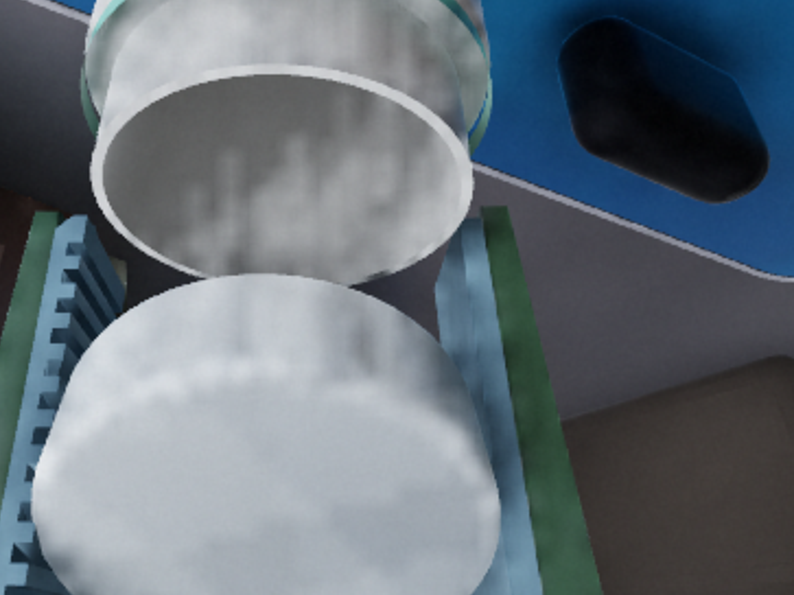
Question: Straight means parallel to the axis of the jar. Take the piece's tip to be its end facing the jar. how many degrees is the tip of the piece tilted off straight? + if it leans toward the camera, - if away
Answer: -24°
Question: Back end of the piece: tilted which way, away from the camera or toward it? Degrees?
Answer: Toward the camera, 24°
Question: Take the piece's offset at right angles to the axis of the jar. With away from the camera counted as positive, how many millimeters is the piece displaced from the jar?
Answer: 23.9 mm
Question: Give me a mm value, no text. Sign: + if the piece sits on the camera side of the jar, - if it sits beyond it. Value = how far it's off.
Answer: -23.9
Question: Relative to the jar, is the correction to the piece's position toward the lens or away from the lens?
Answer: Toward the lens
